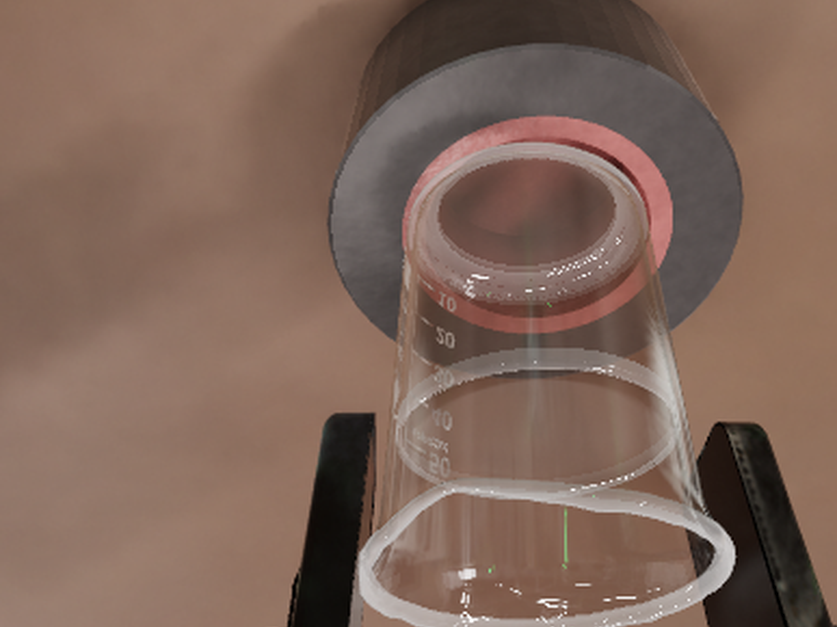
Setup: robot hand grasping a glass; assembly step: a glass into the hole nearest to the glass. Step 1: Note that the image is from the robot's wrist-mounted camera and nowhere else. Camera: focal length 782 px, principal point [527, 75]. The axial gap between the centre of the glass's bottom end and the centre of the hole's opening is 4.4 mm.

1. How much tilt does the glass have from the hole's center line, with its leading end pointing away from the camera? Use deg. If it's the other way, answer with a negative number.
-13

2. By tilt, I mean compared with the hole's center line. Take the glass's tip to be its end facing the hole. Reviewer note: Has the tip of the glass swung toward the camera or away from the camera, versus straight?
The tip has swung 13° toward the camera.

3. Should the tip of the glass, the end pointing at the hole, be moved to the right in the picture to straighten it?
No

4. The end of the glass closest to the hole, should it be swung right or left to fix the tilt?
It should be swung left.

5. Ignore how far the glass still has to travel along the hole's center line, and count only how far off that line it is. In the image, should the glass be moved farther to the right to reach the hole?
Yes

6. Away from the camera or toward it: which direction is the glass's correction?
Away from the camera.

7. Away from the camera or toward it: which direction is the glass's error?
Toward the camera.

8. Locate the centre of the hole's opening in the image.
[539, 233]

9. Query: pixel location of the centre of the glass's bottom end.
[527, 212]

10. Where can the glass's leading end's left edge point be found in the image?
[420, 221]

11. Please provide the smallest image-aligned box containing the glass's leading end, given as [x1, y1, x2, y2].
[418, 135, 634, 276]

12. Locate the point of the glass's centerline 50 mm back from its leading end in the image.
[540, 496]

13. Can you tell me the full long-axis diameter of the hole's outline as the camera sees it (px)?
226 px

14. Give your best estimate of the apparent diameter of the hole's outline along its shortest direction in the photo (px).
179 px

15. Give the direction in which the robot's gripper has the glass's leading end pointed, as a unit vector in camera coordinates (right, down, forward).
[-0.04, -0.65, 0.76]

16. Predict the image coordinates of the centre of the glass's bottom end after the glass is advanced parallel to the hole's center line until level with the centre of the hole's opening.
[525, 198]

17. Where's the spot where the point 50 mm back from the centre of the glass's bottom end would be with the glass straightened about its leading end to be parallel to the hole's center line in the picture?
[554, 447]

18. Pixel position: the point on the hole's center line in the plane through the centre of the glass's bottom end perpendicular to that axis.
[540, 248]
